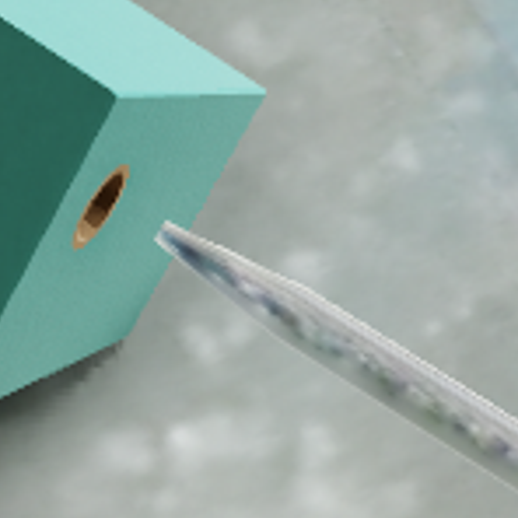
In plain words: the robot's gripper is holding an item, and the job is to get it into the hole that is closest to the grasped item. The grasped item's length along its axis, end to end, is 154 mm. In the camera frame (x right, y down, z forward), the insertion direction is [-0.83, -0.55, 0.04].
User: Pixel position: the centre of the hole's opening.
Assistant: (100, 207)
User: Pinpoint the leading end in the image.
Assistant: (161, 231)
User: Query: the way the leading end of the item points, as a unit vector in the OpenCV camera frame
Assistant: [-0.83, -0.54, 0.11]
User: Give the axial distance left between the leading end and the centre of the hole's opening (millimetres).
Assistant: 7 mm
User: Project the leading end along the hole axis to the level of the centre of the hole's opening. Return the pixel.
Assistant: (96, 188)
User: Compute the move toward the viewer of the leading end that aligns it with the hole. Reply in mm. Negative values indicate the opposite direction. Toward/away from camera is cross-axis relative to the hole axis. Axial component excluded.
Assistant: -5
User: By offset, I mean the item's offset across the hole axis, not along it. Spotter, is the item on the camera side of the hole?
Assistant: Yes
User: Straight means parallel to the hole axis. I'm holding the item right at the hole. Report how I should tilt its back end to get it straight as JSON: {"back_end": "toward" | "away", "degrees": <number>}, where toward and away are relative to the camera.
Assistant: {"back_end": "away", "degrees": 4}
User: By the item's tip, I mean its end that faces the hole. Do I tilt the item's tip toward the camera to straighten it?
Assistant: Yes.
